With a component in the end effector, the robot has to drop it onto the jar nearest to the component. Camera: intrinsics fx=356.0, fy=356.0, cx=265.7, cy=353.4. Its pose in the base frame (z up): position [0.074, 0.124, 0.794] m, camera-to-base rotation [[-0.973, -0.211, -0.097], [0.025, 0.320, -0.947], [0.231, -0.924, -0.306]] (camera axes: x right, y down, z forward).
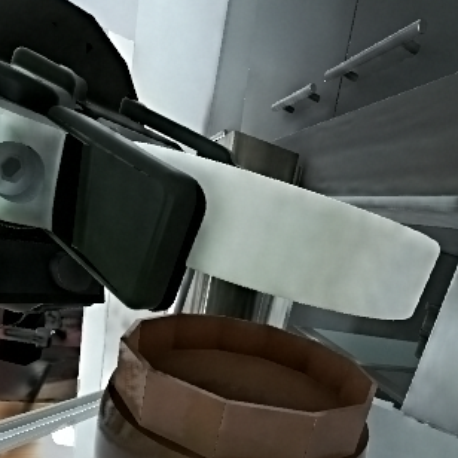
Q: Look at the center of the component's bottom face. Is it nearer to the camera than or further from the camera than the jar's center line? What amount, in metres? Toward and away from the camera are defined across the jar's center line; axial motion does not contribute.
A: 0.001 m further
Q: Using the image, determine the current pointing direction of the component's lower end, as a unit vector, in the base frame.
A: [0.06, -0.05, -1.00]
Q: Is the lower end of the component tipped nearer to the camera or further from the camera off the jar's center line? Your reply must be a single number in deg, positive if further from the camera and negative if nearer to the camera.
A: +2.9
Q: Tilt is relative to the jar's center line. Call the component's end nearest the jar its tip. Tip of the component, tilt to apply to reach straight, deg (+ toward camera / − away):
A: 2.9°
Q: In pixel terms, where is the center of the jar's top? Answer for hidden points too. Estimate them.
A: x=254, y=350
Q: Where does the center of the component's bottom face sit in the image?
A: x=266, y=263
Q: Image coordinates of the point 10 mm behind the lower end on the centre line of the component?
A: x=277, y=223
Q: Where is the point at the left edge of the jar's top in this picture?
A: x=131, y=321
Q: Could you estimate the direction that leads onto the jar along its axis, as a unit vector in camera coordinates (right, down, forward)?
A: [-0.23, 0.92, 0.31]
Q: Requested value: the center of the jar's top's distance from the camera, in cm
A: 9.6 cm
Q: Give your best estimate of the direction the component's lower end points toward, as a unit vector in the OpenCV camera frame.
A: [-0.29, 0.89, 0.35]
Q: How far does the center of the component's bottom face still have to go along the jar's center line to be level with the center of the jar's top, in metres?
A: 0.023 m
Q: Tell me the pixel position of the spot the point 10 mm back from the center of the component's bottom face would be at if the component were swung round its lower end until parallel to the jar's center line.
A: x=275, y=222
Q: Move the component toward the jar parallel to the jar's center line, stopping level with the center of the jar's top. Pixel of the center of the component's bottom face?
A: x=246, y=347
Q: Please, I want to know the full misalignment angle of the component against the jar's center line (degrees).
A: 4.4
